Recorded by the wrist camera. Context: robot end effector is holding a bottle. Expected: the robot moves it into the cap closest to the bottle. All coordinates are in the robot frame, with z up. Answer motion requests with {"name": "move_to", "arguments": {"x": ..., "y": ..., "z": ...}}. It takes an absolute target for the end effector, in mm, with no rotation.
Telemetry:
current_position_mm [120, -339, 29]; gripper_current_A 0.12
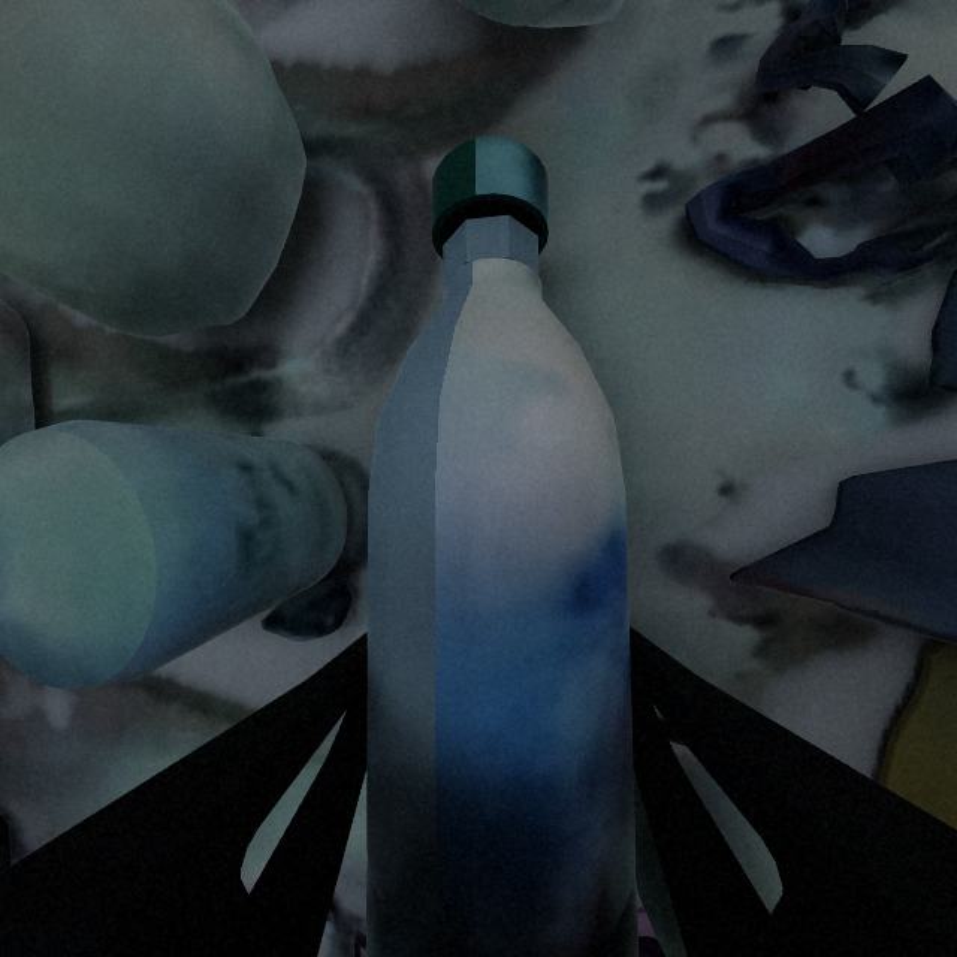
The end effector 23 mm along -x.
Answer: {"name": "move_to", "arguments": {"x": 97, "y": -339, "z": 29}}
